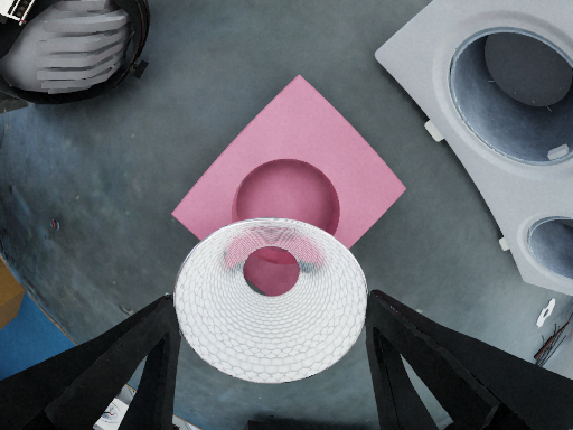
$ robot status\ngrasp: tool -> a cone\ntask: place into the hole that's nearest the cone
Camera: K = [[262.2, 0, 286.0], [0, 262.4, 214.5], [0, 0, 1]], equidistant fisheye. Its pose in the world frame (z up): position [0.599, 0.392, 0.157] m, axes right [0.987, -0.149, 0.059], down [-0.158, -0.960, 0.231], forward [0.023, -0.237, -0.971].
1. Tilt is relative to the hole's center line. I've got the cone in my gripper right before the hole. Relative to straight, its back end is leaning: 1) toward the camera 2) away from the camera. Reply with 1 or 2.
1
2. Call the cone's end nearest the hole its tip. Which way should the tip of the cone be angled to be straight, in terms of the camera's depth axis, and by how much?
Toward the camera, 2°
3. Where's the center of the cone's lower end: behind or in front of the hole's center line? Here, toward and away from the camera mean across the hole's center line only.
behind
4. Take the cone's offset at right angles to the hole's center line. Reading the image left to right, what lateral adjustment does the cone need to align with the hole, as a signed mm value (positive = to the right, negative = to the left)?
+10.1 mm
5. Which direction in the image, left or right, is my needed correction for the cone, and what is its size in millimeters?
Right, 10.1 mm
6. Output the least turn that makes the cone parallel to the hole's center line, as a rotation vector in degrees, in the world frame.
[2, 0, 0]
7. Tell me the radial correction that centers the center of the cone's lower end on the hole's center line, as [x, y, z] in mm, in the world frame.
[12.0, 26.6, 0.0]
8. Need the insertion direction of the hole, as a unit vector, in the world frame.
[0.00, 0.00, -1.00]
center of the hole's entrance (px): [286, 214]
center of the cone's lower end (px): [271, 271]
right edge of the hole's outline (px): [340, 209]
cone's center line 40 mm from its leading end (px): [270, 315]
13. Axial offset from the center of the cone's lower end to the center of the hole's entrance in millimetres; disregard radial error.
Hard to tell from nearly end-on: roughly 0 to 8 mm. A look from the side would settle it.
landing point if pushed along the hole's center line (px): [271, 267]
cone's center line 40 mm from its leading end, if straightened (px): [271, 318]
